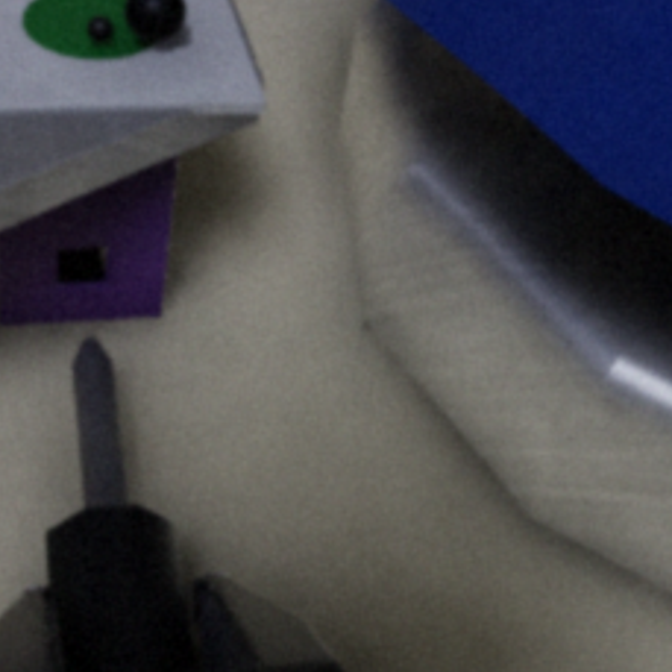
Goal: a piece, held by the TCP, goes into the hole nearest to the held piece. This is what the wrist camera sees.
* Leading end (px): (89, 341)
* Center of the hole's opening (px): (82, 268)
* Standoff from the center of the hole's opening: 10.3 mm
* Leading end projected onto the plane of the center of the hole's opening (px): (81, 282)
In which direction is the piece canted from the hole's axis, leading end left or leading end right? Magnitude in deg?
1 degree right
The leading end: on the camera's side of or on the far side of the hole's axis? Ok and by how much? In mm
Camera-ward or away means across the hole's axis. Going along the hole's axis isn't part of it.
2.4 mm to the far side
